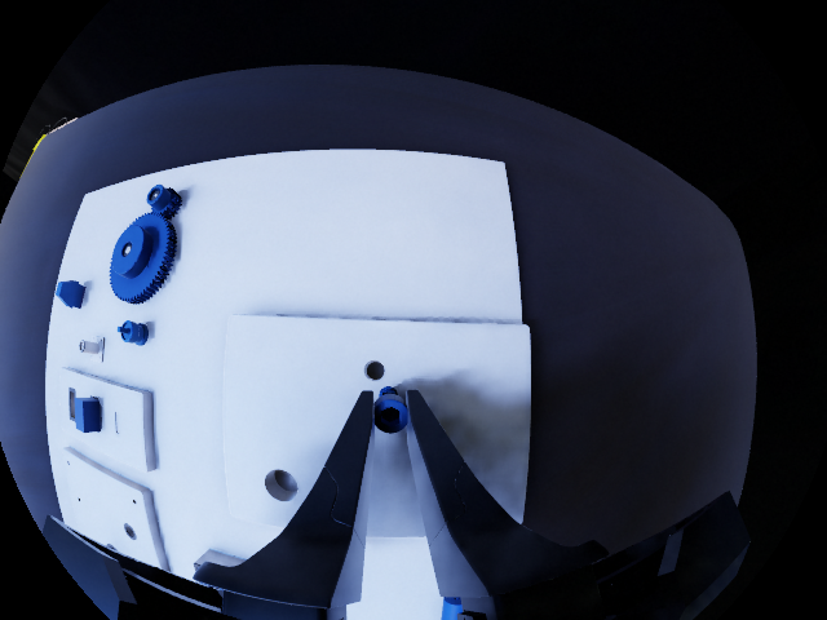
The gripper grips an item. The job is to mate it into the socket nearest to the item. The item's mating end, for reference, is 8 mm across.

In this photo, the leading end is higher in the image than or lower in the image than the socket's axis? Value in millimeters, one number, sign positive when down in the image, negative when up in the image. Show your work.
Leading end at (388, 394), socket at (374, 370)
Gap along the axis ≈ 3.5 mm
Pushed straight in, it lands at (388, 394)
Its miss has a component of 23.6 px down in the image
Scale that way ≈ 2.24 px/mm
Offset = 23.6 / 2.24 = 10.5 mm
Final answer: 10.5
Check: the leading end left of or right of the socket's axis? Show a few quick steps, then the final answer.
Leading end at (388, 394), socket at (374, 370)
Gap along the axis ≈ 3.5 mm
Pushed straight in, it lands at (388, 394)
Its miss has a component of 14.1 px right
Scale that way ≈ 2.26 px/mm
Offset = 14.1 / 2.26 = 6.2 mm
Final answer: Right
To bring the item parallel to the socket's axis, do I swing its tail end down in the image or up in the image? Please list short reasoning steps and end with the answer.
Leading end at (388, 394)
20 mm back along its center line: (390, 409)
If it were straight, that would be at (388, 398)
The difference has a component of 10.9 px down in the image
At about 2.69 px/mm, that's 10.9 / 2.69 = 4.1 mm
Its tail end leans asin(4.1 / 20) = 12° that way, so its leading end points up in the image
Final answer: Up
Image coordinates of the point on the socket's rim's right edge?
(384, 370)
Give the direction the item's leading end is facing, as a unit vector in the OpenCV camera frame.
[-0.11, 0.01, 0.99]
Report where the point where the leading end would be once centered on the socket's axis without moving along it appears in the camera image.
(374, 370)
